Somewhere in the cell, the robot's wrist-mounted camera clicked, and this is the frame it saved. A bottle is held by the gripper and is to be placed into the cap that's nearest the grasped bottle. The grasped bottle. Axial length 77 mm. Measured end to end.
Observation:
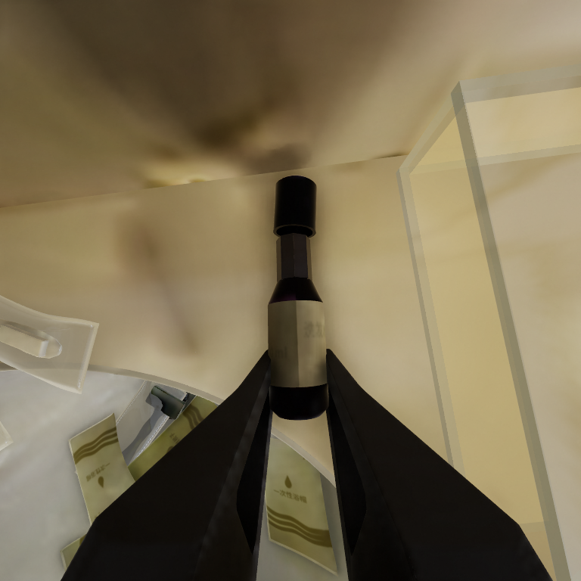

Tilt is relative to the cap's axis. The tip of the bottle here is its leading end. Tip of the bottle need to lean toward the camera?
Yes
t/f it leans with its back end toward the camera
true
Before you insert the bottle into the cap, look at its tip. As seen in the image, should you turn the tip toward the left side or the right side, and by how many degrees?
The right side, 3.6 degrees
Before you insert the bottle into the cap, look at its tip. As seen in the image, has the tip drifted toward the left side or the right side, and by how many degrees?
The left side, 3.6 degrees
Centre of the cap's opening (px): (294,232)
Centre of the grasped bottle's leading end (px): (293,240)
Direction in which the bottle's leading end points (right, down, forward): [-0.03, -0.98, 0.22]
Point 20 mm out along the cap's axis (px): (293,272)
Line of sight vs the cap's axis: 69.6°
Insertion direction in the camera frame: [0.03, -0.99, 0.11]
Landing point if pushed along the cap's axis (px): (293,232)
